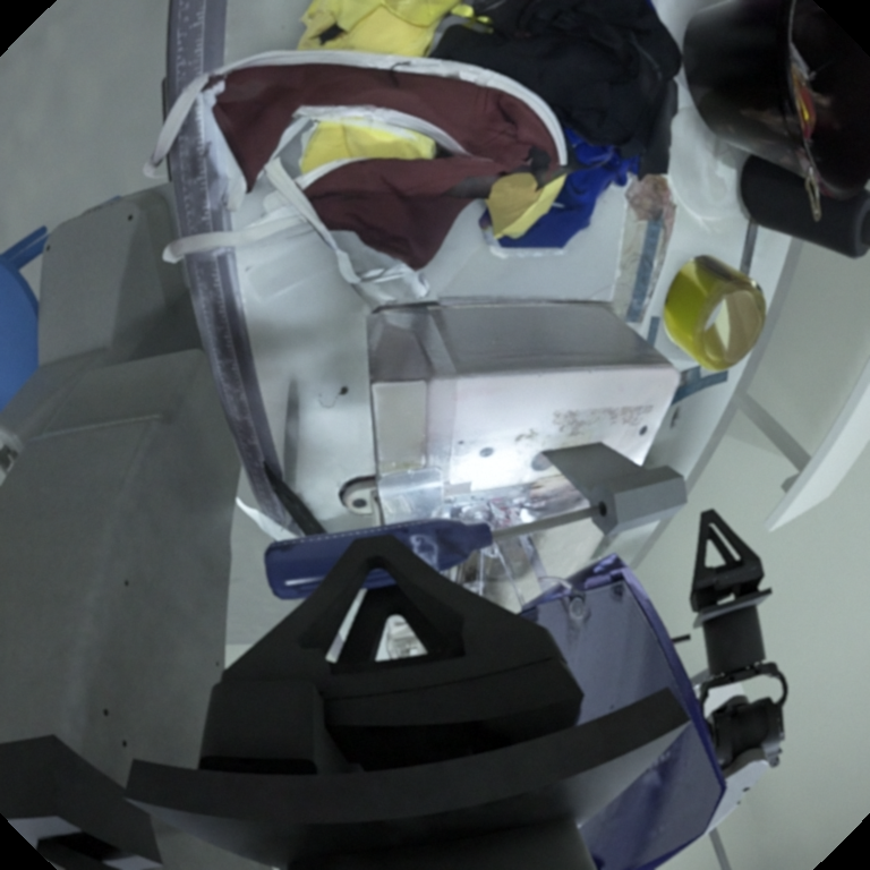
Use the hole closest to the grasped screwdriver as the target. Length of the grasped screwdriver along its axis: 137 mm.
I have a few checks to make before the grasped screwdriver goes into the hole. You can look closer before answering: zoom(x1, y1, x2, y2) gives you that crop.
zoom(510, 450, 630, 570)
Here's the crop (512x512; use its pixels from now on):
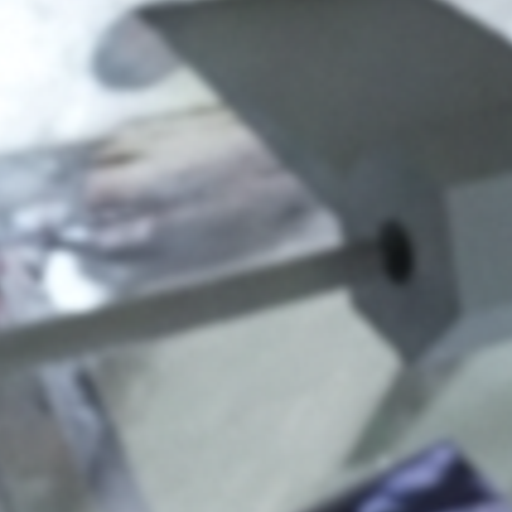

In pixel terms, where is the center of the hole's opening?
[395, 252]

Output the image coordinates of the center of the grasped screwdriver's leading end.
[372, 258]

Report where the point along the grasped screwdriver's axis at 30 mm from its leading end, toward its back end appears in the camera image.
[123, 326]

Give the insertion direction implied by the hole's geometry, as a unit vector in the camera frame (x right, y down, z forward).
[0.98, -0.12, 0.18]

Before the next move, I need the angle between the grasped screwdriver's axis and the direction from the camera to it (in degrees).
56°

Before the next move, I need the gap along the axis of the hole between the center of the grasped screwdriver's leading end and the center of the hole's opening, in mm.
1.4 mm

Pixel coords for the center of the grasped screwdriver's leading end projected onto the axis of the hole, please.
[384, 255]

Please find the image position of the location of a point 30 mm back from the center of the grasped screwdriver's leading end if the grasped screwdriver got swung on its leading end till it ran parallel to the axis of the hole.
[116, 318]

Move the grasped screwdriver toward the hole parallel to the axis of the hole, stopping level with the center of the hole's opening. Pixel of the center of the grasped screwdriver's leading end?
[383, 255]

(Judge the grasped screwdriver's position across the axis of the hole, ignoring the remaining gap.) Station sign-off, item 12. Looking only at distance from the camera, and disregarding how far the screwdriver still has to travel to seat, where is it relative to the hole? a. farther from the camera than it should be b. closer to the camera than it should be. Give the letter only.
a

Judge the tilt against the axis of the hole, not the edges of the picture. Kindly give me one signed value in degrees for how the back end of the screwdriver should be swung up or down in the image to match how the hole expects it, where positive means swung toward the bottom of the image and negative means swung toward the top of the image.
-2°

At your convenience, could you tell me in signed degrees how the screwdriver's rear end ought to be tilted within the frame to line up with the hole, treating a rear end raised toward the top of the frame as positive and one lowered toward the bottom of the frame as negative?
+2°
